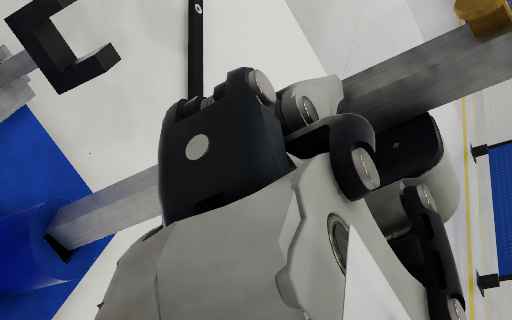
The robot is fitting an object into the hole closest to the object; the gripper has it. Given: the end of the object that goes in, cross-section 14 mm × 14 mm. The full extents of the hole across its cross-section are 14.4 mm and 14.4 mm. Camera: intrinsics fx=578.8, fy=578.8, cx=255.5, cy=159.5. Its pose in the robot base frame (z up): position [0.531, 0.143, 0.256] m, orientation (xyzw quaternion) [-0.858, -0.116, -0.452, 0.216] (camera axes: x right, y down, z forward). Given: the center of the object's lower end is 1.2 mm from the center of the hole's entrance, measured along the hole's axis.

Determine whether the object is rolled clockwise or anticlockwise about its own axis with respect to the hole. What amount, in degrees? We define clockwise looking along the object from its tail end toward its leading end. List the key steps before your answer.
Across its leading end, its midline runs from (52, 219) to (75, 239)
Matched to the hole, that would run from (53, 217) to (74, 241)
So it's rolled about 9° anticlockwise
=> anticlockwise, 9 deg

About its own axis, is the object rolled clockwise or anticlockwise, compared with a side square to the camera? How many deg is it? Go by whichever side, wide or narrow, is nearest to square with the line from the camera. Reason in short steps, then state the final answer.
Across its leading end, its midline runs from (52, 219) to (75, 239)
Square to the camera, that would run from (57, 214) to (70, 244)
So it's rolled about 31° anticlockwise
=> anticlockwise, 31 deg

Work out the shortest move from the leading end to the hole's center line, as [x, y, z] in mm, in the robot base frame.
[2.3, -3.3, 0.0]

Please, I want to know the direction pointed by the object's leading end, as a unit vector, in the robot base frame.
[0.05, -0.05, -1.00]

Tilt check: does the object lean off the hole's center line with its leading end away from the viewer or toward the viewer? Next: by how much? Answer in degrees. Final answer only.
away, 1 deg

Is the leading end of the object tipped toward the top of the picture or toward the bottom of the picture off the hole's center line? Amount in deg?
down, 4 deg

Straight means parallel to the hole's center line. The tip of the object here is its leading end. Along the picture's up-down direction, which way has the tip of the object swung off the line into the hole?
Downward

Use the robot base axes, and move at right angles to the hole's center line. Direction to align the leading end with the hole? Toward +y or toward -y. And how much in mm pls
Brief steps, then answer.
Move toward the bottom of the picture ≈ 4.0 mm, along [0.52, -0.85, 0.00]
Move away from the viewer ≈ 0.2 mm, along [0.85, 0.52, 0.00]
y: 4.0 × -0.85 + 0.2 × 0.52 = -3.3 mm
=> -y, 3.3 mm

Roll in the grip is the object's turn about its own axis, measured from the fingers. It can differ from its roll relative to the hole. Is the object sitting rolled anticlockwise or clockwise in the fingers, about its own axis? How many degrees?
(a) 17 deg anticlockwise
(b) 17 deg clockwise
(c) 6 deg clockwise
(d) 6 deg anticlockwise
d

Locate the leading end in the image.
(64, 229)

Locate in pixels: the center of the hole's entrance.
(65, 239)

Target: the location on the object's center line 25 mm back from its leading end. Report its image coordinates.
(102, 213)

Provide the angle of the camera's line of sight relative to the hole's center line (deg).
41 deg

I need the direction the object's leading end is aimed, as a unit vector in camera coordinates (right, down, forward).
[-0.80, 0.33, 0.51]

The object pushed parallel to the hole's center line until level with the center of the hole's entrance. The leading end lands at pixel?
(62, 230)

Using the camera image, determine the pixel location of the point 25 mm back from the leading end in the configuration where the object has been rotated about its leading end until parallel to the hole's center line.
(104, 217)

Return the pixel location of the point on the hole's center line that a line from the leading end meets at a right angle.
(67, 238)

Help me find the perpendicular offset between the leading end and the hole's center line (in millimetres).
4.0 mm
